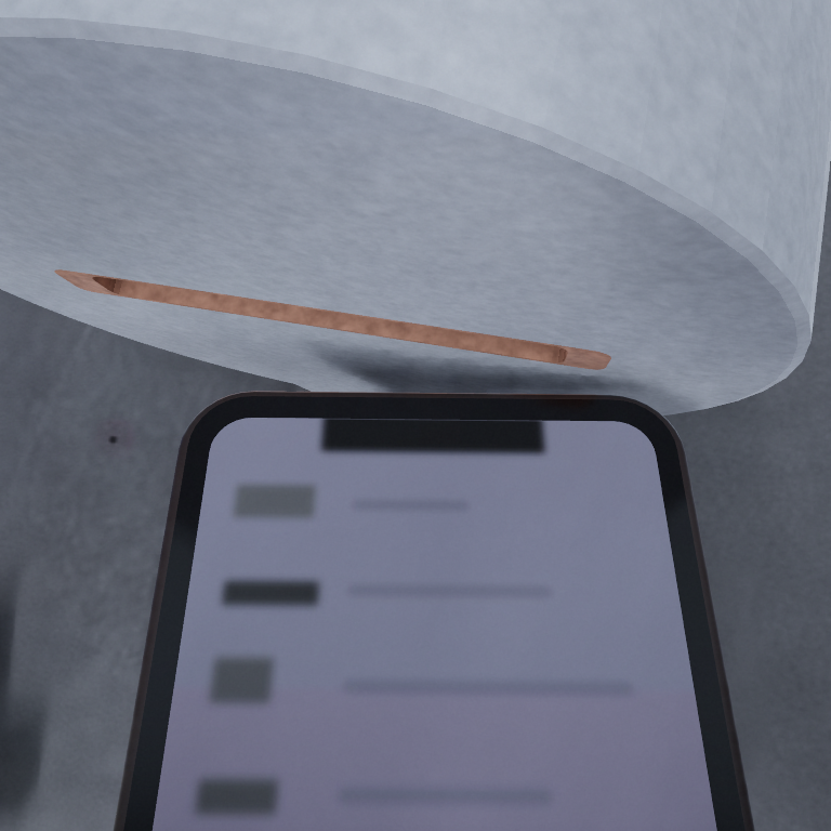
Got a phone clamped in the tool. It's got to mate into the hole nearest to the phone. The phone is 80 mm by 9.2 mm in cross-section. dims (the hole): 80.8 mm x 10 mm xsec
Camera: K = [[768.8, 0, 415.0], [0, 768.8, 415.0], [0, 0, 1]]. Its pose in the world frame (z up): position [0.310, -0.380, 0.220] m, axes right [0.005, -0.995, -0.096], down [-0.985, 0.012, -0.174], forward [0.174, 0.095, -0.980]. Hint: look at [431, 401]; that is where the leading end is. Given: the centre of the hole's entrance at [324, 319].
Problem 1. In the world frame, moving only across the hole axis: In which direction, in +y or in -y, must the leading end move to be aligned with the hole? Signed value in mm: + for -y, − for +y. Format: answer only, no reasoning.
-19.5

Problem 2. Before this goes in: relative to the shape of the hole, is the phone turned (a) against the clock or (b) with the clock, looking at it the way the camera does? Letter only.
b

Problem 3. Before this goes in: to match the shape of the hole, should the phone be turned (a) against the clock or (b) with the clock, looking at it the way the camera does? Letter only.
a

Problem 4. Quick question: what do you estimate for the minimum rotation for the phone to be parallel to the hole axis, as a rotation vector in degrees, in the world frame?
[-3, -19, -12]

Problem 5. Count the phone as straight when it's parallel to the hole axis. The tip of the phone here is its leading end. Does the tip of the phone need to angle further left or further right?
Further right

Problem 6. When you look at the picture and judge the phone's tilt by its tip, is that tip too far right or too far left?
The tip is too far left.

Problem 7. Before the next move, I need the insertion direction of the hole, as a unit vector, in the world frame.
[0.98, -0.18, 0.00]

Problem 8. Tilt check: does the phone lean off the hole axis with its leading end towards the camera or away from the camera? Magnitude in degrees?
Away, 21°

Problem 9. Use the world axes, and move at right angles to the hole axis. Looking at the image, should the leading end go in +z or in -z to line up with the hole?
+z
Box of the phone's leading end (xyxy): [220, 386, 644, 416]
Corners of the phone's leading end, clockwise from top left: [220, 386], [644, 390], [630, 416], [230, 412]
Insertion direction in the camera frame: [0.18, -0.97, 0.15]
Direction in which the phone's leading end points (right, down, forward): [0.01, -0.87, 0.48]
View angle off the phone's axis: 60°
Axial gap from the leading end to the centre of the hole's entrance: 10.1 mm
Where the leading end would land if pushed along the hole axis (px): [442, 343]
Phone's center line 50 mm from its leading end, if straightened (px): [375, 709]
